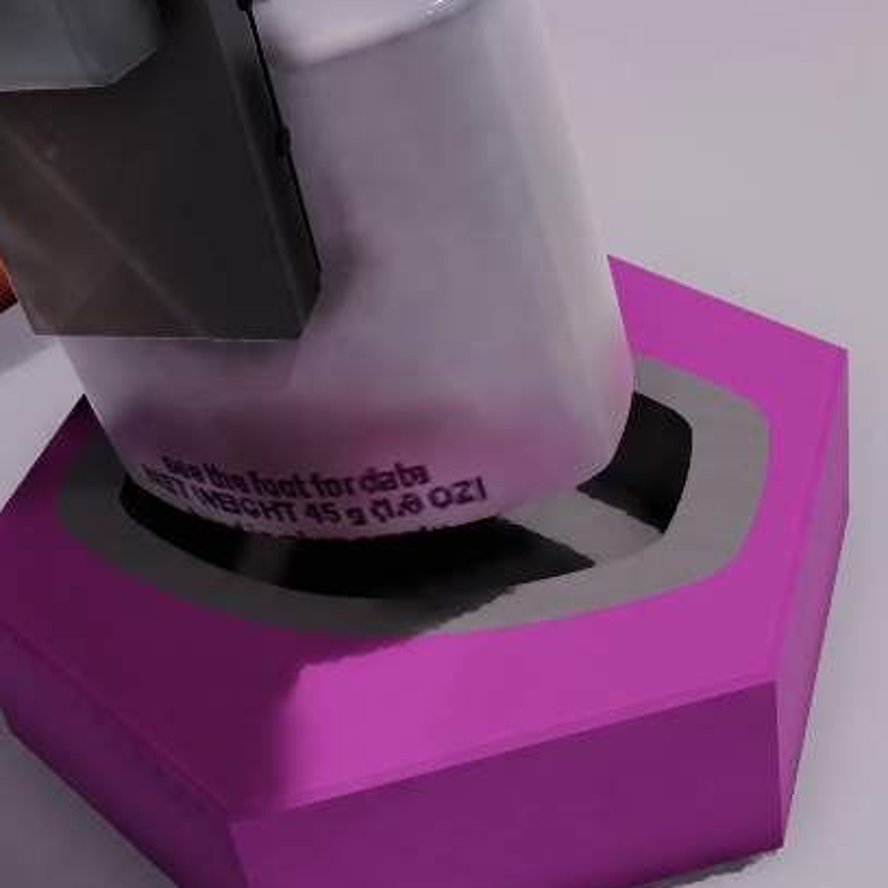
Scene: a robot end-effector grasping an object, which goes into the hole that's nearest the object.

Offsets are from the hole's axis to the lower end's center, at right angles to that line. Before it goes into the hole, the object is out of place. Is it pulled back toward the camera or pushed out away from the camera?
Pulled back
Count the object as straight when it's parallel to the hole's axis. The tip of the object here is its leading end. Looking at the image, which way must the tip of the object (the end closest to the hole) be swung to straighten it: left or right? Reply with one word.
left
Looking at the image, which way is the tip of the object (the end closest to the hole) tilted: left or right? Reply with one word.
right
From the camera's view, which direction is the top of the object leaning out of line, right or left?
Left
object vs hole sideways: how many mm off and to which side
1.6 mm, left
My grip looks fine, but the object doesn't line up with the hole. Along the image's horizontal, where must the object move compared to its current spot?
To the right of it.
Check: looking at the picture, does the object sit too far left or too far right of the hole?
Too far left
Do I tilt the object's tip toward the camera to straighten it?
Yes.
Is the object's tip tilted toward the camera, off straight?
No.
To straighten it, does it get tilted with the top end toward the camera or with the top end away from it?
Top away
